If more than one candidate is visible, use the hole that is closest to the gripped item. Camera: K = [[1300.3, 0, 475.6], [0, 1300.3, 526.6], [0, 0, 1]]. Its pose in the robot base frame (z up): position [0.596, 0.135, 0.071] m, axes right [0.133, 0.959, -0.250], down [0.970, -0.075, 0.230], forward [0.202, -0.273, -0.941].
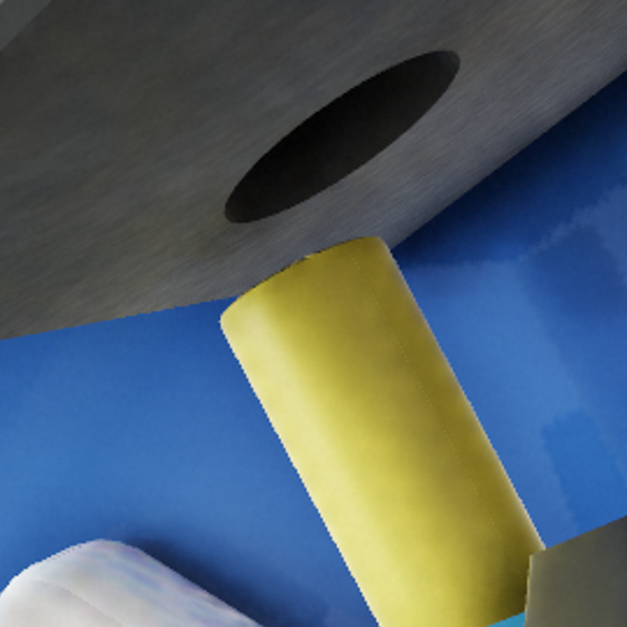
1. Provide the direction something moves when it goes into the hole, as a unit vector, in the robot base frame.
[-0.89, -0.46, 0.00]
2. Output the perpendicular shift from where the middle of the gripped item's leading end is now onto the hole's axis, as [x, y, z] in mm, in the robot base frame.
[-3.1, 6.1, 1.5]
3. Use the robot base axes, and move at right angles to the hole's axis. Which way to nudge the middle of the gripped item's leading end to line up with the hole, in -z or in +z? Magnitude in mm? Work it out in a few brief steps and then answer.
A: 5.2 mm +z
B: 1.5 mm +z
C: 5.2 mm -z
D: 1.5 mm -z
Move right ≈ 6.1 mm, along [-0.43, 0.85, -0.30]
Move away from the camera ≈ -3.5 mm, along [0.14, -0.27, -0.95]
z: 6.1 × -0.3 + -3.5 × -0.95 = 1.5 mm
So: B
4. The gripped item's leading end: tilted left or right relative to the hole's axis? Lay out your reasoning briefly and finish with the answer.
Leading end at (299, 276)
20 mm back along its center line: (466, 593)
If it were straight, that would be at (498, 574)
The difference has a component of 37.2 px left
At about 17.71 px/mm, that's 37.2 / 17.71 = 2.1 mm
Its rear end leans asin(2.1 / 20) = 6° that way, so its leading end points right
So: Right
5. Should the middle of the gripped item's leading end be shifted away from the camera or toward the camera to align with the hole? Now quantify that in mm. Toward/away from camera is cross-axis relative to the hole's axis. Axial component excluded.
Toward, 3.5 mm
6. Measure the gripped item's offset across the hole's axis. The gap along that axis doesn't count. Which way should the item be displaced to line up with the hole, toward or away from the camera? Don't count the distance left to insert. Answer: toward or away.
toward
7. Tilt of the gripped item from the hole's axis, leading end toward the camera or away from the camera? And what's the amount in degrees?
Away, 1°
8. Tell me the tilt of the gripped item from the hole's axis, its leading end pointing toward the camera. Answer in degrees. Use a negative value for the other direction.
-1
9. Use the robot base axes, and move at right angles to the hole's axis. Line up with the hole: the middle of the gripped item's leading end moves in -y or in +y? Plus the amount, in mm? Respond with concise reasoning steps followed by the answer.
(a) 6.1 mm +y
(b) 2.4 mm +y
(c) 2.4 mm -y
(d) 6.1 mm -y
Move right ≈ 6.1 mm, along [-0.43, 0.85, -0.30]
Move away from the camera ≈ -3.5 mm, along [0.14, -0.27, -0.95]
y: 6.1 × 0.85 + -3.5 × -0.27 = 6.1 mm
So: a
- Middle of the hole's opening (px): (343, 140)
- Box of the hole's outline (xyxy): [225, 50, 460, 222]
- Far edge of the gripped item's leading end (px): (311, 289)
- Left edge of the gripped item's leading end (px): (217, 320)
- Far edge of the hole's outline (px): (356, 169)
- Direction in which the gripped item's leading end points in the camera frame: [-0.47, -0.88, -0.04]
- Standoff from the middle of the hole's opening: 3.9 mm
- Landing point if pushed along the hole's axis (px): (259, 217)
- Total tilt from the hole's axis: 6°
